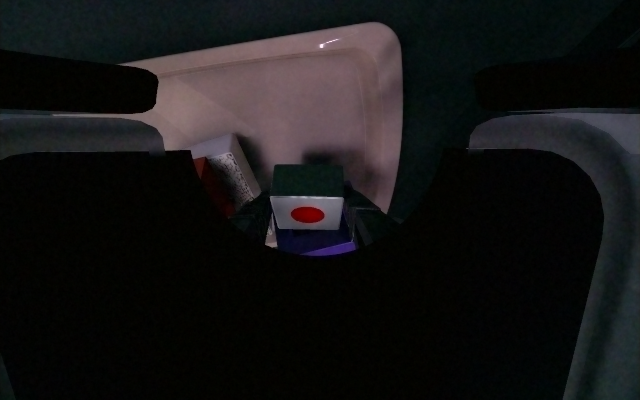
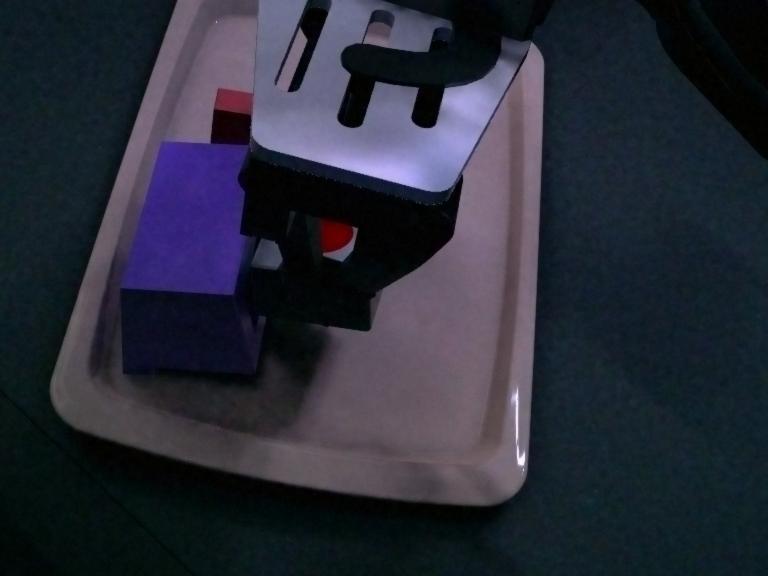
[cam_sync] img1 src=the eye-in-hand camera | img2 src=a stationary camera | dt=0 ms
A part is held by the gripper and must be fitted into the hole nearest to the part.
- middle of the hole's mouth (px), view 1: (317, 215)
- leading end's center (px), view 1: (309, 215)
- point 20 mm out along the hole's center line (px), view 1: (314, 198)
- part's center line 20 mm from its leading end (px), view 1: (307, 197)
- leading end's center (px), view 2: (267, 252)
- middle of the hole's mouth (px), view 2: (260, 264)
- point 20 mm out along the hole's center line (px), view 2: (324, 267)
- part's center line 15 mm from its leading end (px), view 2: (314, 257)
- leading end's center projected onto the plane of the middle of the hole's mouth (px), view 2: (263, 251)
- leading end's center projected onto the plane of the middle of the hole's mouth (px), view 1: (309, 216)

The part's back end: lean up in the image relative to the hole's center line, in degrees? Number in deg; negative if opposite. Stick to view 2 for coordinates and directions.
-3

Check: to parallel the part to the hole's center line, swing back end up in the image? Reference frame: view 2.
yes

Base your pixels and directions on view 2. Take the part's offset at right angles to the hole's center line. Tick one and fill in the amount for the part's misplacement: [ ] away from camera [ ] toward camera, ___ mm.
Away from camera, 3.3 mm

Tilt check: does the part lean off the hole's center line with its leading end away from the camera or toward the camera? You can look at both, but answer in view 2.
away

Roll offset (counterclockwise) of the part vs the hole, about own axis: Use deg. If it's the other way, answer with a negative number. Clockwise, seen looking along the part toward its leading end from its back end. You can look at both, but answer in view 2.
-14

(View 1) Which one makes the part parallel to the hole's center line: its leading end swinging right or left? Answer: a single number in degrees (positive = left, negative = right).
-4
